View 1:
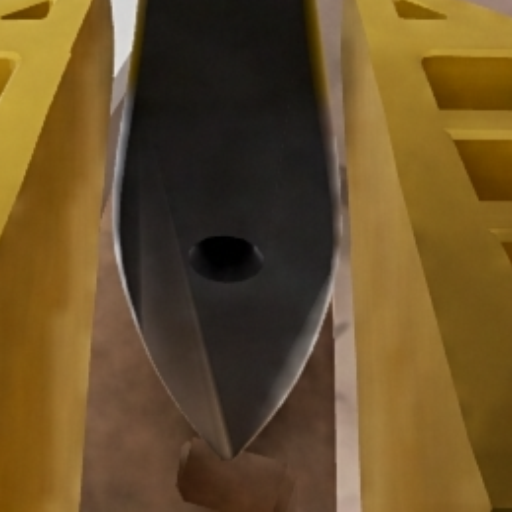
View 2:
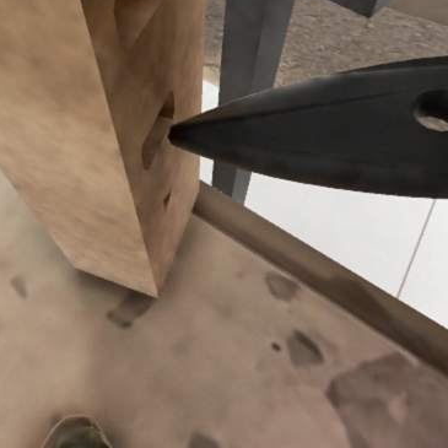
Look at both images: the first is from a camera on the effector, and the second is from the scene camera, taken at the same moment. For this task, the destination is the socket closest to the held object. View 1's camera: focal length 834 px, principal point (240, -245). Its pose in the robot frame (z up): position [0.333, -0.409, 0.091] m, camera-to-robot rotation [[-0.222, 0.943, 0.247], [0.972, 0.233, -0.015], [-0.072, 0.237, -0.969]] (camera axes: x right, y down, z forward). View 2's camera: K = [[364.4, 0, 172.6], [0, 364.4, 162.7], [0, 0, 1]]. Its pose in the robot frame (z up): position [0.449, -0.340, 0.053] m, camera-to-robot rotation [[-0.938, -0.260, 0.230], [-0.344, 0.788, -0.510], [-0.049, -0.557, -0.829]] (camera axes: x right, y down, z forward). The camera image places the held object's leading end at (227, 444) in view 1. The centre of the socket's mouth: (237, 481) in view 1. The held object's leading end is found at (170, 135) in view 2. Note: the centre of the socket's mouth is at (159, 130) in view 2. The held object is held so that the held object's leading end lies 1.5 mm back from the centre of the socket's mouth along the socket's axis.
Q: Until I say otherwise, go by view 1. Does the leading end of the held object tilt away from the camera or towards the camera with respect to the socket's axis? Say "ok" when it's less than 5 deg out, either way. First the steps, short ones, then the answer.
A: Leading end at (227, 444)
50 mm back along its center line: (227, 242)
If it were straight, that would be at (302, 190)
The difference has a component of 65.2 px towards the camera
At about 5.32 px/mm, that's 65.2 / 5.32 = 12.3 mm
Its back end leans asin(12.3 / 50) = 14° that way, so its leading end points away from the camera
Answer: away
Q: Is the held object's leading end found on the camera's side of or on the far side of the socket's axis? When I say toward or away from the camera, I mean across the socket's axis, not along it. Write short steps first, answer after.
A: View 1: leading end at (227, 444), socket at (237, 481)
View 2: leading end at (170, 135), socket at (159, 130)
Let g be the gap along the axis, d the offset away from view 1's camera, and s the offset to the right in view 1
s ≈ -3.2 mm
In view 1 it looks 3.6 mm out along the axis: 0.59 g + 0.81 d + 0.01 s = 3.6
In view 2 it looks 2.7 mm out along the axis: 0.96 g + 0.19 d - 0.22 s = 2.7
Solving: g = 1.4 mm, d = 3.5 mm
Answer: far side
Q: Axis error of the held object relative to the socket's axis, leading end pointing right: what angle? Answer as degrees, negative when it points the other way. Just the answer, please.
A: +8
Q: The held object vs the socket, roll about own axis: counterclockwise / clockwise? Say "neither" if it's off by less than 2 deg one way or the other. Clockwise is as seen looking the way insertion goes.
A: counterclockwise
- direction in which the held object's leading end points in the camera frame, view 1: [-0.01, 0.90, 0.43]
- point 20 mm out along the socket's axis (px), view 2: (249, 153)
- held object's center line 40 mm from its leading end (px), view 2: (362, 126)
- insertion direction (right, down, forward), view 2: [-0.94, -0.26, 0.23]
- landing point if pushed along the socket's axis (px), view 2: (164, 134)
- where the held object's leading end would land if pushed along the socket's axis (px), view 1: (225, 450)
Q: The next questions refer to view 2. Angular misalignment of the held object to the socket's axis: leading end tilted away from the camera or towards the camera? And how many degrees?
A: away, 3 deg
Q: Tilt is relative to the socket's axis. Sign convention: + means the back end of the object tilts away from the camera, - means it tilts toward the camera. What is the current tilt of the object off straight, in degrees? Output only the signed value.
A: -3
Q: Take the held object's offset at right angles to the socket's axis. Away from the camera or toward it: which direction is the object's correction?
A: Toward the camera.
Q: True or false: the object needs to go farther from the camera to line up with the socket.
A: False
